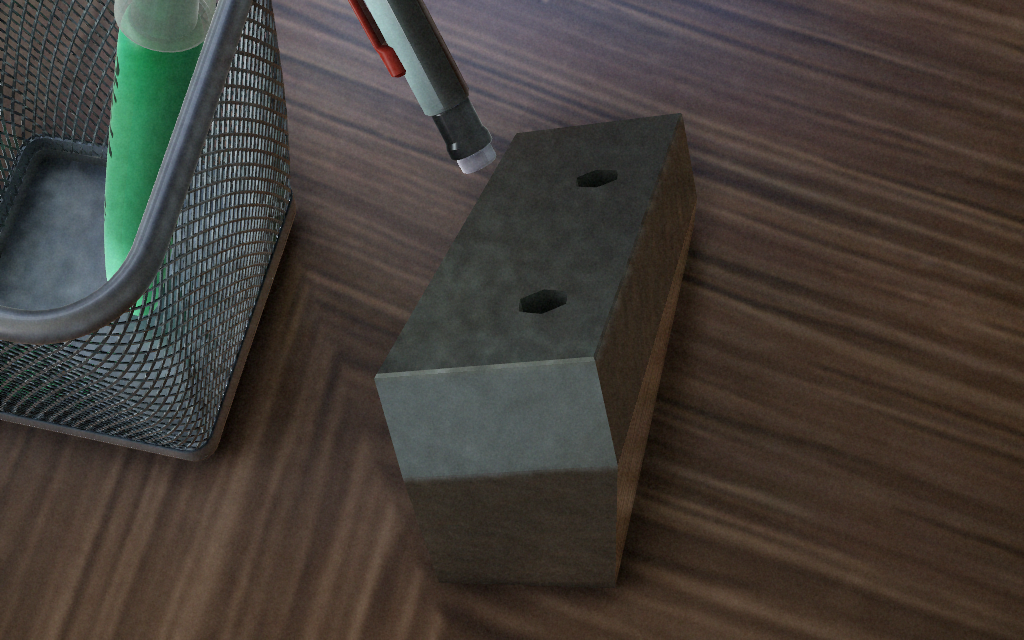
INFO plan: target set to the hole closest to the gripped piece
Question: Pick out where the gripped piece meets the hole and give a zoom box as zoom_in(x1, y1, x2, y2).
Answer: zoom_in(220, 0, 670, 450)
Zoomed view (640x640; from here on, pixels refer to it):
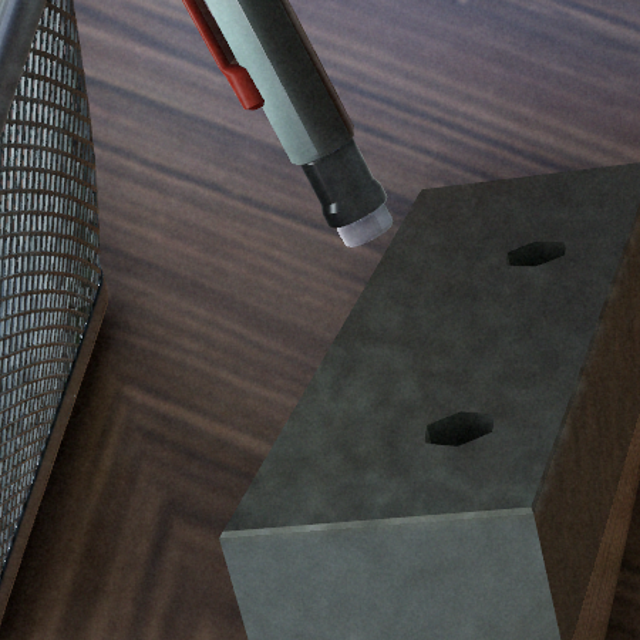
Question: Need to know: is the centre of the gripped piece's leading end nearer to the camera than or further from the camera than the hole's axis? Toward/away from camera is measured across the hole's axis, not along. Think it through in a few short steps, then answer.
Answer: Leading end at (370, 235), hole at (459, 428)
Gap along the axis ≈ 26.2 mm
Pushed straight in, it lands at (417, 430)
Its miss has a component of 8.0 px further from the camera
Scale that way ≈ 3.46 px/mm
Offset = 8.0 / 3.46 = 2.3 mm
Final answer: further
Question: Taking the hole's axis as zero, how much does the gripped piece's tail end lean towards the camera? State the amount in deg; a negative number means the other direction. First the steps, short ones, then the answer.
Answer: If it were straight, the gripped piece would be seen about 70° from end-on
It's seen about 78° from end-on
Its tail end leans 78 - 70 = 8° further from the camera, so its leading end points nearer to the camera
Final answer: -8
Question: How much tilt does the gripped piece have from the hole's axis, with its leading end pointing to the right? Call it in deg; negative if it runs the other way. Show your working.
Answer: Leading end at (370, 235)
20 mm back along its center line: (292, 85)
If it were straight, that would be at (332, 75)
The difference has a component of 42.5 px to the left
At about 8.66 px/mm, that's 42.5 / 8.66 = 4.9 mm
Its tail end leans asin(4.9 / 20) = 14° that way, so its leading end points to the right
Final answer: 14
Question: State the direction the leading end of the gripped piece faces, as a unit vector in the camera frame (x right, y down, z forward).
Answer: [0.45, 0.84, 0.29]
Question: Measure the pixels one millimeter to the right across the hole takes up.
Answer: 8.2
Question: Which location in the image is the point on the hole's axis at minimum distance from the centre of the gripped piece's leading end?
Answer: (414, 232)
